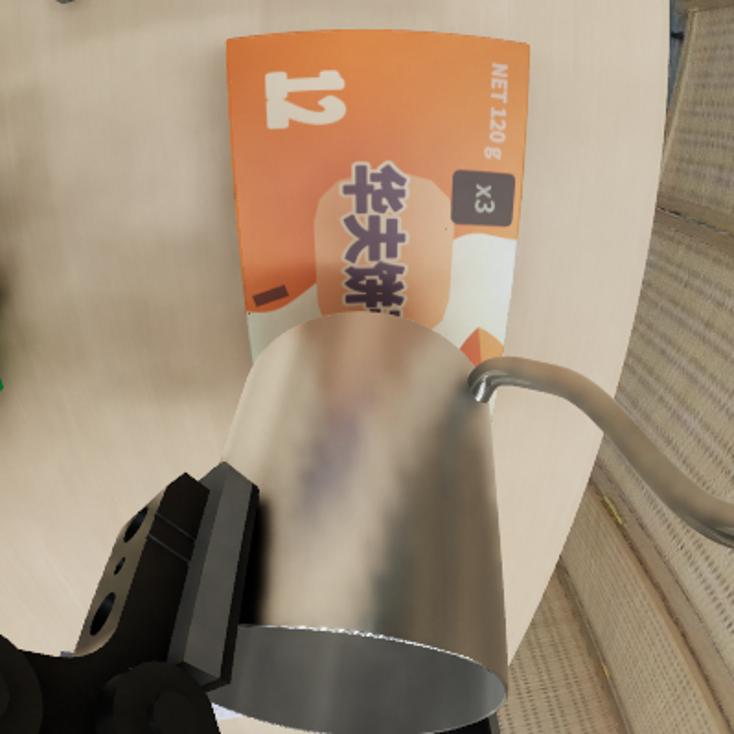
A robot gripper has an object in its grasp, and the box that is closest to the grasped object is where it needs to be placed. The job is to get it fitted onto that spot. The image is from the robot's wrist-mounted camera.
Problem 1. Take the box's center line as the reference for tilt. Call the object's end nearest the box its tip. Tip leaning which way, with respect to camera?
Toward the camera.
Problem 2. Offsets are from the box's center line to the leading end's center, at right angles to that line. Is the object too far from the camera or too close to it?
Too close to the camera, by 1.9 mm.
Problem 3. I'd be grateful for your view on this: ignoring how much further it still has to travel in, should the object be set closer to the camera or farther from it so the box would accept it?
farther
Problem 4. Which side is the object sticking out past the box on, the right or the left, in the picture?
left
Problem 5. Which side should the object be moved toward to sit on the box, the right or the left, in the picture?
right
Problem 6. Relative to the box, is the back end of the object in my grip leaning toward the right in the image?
No
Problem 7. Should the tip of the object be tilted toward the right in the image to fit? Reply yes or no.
no
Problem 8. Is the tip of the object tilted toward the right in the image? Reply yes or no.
yes
